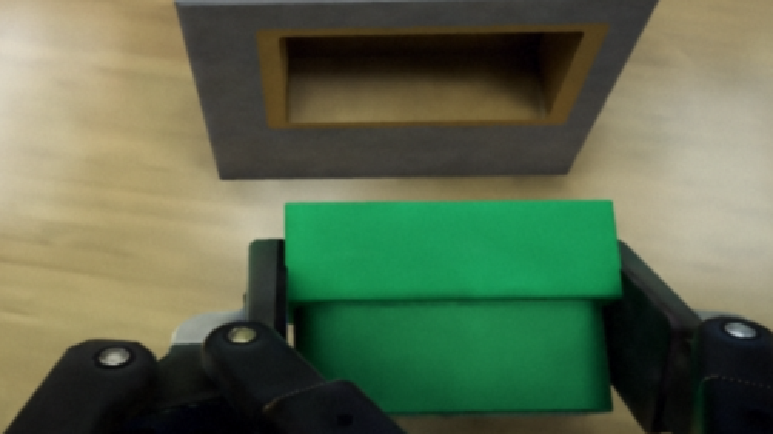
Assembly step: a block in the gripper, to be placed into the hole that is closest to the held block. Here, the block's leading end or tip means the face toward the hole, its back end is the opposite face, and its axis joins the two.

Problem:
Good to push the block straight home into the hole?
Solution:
No. Tilt the block's back end 11.1° closer to the camera, pivoting on its leading end. Turn it 2.7° counterclockwise, as seen from its back end. Then push it straight in.
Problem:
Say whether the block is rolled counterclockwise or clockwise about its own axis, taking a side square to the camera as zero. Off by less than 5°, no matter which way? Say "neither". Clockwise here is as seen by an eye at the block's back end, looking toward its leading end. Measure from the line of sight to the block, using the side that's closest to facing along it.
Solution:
Clockwise
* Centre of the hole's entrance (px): [422, 81]
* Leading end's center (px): [435, 222]
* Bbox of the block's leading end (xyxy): [284, 199, 614, 241]
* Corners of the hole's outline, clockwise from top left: [278, 37], [585, 31], [547, 119], [286, 123]
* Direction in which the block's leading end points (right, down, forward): [-0.01, -0.96, 0.28]
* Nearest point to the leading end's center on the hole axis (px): [434, 222]
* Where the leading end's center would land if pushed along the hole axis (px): [424, 81]
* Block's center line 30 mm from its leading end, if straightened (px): [447, 362]
